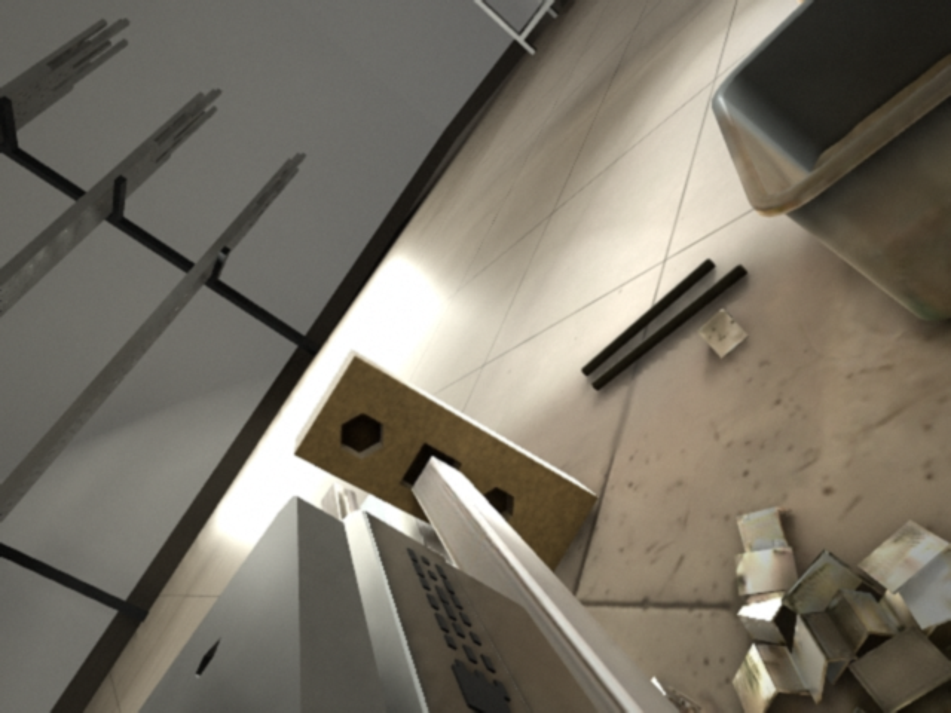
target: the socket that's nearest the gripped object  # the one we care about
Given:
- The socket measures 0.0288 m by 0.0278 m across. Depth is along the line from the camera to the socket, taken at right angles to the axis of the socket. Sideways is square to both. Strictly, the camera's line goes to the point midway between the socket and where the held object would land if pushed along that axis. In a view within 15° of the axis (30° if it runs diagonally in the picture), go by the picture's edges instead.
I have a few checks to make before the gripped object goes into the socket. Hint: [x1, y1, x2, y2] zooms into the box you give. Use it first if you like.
[360, 420, 510, 570]
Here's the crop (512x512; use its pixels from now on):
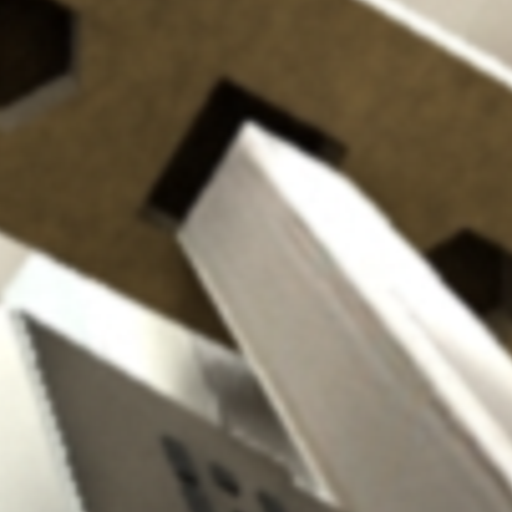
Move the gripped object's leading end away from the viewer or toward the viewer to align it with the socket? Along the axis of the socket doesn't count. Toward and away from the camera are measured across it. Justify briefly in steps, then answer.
Leading end at (264, 208), socket at (244, 181)
Gap along the axis ≈ 1.8 mm
Pushed straight in, it lands at (262, 205)
Its miss has a component of 30.1 px away from the viewer
Scale that way ≈ 5.3 px/mm
Offset = 30.1 / 5.3 = 5.7 mm
So: Toward
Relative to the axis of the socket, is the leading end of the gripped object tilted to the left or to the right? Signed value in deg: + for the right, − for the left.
-2
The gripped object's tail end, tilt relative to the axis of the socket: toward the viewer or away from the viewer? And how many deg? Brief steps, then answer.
If it were straight, the gripped object would be seen about 22° from end-on
It's seen about 21° from end-on
Its tail end leans 22 - 21 = 1° toward the viewer, so its leading end points away from the viewer
So: Toward, 1°
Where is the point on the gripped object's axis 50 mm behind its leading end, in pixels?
(333, 302)
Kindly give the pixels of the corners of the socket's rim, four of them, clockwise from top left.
(220, 75), (351, 147), (267, 286), (134, 216)
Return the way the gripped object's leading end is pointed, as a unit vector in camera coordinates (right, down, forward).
[-0.27, -0.09, 0.96]
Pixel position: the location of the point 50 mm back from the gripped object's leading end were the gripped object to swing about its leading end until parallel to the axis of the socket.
(328, 313)
